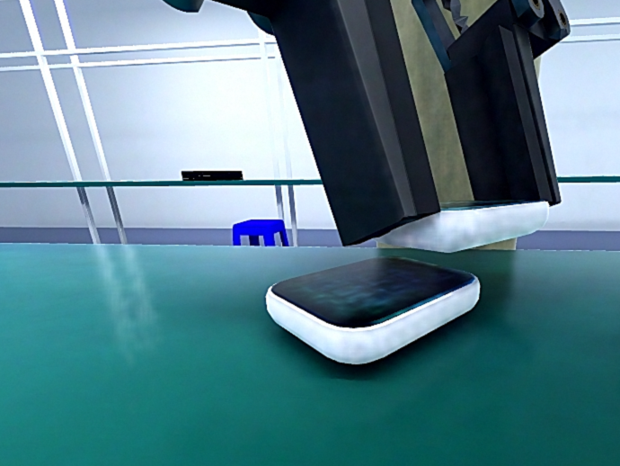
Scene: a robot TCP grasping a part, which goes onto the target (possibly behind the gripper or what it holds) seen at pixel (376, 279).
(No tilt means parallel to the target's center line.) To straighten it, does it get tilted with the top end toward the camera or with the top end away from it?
Top toward

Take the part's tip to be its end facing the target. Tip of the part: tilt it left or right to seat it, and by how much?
Left by 2.5°

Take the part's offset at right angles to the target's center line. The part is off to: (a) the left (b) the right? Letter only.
b

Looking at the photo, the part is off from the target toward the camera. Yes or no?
No

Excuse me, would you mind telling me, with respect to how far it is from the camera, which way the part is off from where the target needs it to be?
Too far from the camera

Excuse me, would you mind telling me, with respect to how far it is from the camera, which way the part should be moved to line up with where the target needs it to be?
Nearer the camera
